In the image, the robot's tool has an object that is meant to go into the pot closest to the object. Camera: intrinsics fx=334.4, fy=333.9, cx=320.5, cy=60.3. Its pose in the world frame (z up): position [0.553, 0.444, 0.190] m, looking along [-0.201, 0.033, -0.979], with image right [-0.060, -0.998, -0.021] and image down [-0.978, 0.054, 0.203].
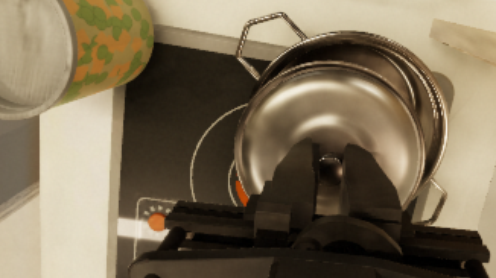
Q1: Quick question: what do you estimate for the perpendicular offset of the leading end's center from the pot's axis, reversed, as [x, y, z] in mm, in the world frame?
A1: [8.0, -8.8, 0.0]
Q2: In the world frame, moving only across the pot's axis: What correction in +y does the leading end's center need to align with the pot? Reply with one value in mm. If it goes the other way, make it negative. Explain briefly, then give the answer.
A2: Move right ≈ 8.9 mm, along [0.01, -1.00, 0.00]
Move away from the camera ≈ -8.0 mm, along [-1.00, -0.01, 0.00]
y: 8.9 × -1.0 + -8.0 × -0.01 = -8.8 mm
Answer: -8.8
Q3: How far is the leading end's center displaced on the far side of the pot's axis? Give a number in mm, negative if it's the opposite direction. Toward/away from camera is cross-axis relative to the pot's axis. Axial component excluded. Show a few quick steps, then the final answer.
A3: Leading end at (329, 154), pot at (346, 132)
Gap along the axis ≈ 5.8 mm
Pushed straight in, it lands at (329, 148)
Its miss has a component of 15.1 px away from the camera
Scale that way ≈ 1.9 px/mm
Offset = 15.1 / 1.9 = 7.9 mm
Answer: 7.9
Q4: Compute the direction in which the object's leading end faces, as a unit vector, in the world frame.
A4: [-0.06, -0.01, -1.00]
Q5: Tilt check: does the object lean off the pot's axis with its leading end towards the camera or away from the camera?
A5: Away
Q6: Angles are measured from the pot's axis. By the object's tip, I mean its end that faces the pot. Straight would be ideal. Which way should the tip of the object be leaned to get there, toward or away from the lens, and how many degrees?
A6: Toward the lens, 4°
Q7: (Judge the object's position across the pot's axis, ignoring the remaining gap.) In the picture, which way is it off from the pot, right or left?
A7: left
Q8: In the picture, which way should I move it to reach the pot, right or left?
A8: right
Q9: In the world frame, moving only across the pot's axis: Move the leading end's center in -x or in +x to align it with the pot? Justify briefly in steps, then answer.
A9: Move right ≈ 8.9 mm, along [0.01, -1.00, 0.00]
Move away from the camera ≈ -8.0 mm, along [-1.00, -0.01, 0.00]
x: 8.9 × 0.01 + -8.0 × -1.0 = 8.1 mm
Answer: +x
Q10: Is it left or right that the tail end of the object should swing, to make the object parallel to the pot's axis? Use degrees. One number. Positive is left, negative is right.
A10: 0
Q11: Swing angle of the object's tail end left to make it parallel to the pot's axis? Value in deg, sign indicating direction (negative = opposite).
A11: 0
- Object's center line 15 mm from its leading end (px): (329, 168)
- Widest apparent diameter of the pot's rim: 191 px
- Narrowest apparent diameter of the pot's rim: 177 px
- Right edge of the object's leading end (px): (425, 149)
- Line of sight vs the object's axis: 24 degrees
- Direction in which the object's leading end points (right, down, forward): [0.03, -0.14, 0.99]
